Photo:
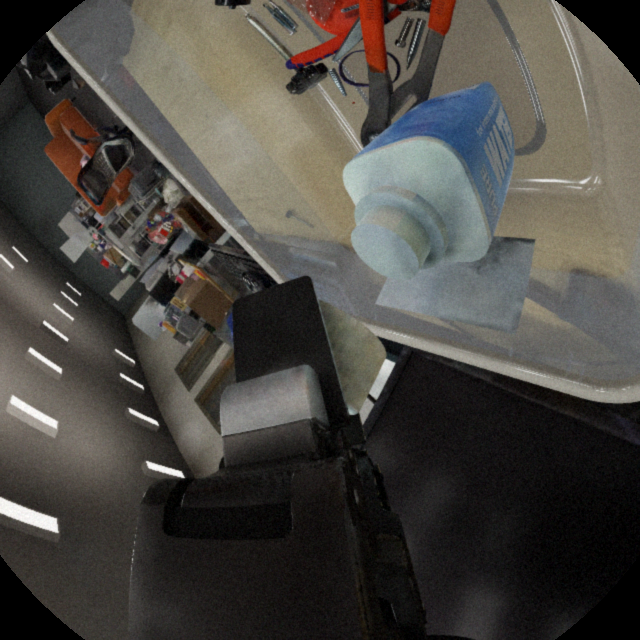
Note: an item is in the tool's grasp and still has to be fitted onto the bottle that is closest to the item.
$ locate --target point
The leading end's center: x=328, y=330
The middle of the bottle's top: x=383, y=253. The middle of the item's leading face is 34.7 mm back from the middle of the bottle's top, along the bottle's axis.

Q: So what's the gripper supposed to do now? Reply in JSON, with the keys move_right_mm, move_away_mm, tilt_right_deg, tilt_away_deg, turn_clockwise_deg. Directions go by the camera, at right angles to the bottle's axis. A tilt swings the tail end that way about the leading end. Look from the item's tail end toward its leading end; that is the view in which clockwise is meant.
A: {"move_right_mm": 0.4, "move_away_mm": -1.7, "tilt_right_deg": -6, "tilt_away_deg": 4, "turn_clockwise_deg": 0}
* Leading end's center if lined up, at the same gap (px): x=330, y=330
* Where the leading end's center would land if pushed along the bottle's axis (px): x=381, y=255
